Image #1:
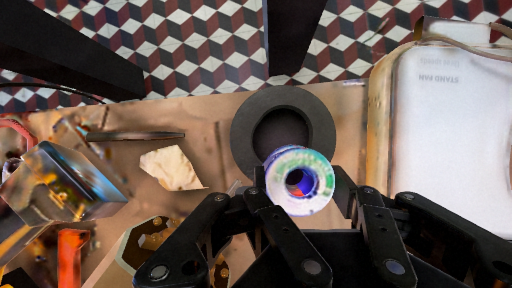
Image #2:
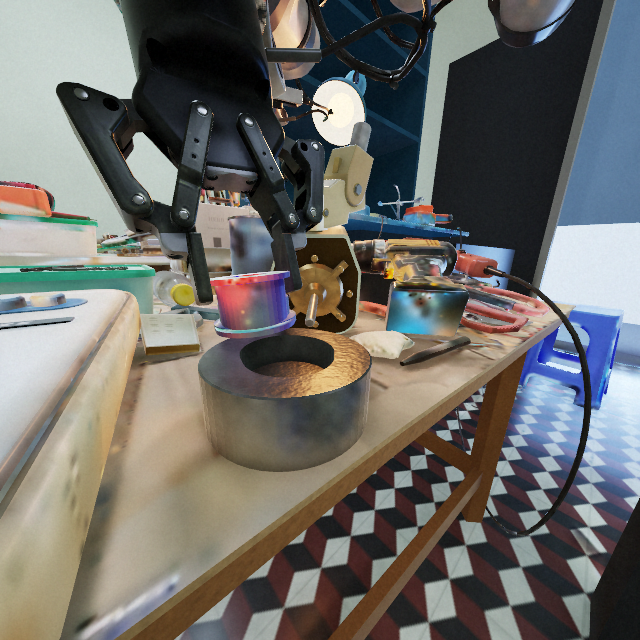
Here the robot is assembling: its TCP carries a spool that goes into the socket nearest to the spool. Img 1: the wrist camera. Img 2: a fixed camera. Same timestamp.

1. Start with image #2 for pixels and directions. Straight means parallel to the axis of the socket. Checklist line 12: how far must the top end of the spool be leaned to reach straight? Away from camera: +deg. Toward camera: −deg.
-2°
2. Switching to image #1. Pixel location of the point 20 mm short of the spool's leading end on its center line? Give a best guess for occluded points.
(294, 184)
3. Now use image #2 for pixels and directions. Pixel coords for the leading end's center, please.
(257, 324)
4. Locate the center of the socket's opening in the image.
(288, 351)
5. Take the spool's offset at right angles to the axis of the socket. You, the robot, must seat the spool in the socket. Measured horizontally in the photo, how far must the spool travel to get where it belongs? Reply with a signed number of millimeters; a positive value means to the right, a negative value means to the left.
+18.9 mm
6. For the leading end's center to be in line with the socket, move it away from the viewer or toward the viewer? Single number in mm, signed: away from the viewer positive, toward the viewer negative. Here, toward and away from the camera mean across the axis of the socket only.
-30.0
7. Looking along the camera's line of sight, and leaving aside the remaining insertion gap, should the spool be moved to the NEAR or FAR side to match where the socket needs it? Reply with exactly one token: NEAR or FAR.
NEAR
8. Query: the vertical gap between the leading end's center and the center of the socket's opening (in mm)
8.4
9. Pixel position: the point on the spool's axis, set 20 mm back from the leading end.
(252, 295)
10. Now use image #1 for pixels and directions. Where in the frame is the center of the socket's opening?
(282, 138)
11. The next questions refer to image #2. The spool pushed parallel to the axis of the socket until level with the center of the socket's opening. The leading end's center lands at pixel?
(257, 336)
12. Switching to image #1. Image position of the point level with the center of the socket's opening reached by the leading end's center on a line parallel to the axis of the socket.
(288, 177)
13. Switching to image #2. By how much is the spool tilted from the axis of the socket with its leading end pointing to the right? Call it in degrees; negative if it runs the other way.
+6
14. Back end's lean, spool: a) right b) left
b
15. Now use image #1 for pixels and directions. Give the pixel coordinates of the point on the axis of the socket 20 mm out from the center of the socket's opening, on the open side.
(283, 137)
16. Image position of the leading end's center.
(289, 178)
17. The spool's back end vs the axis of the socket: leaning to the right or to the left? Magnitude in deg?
5° right
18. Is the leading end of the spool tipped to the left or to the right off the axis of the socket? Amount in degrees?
5° left
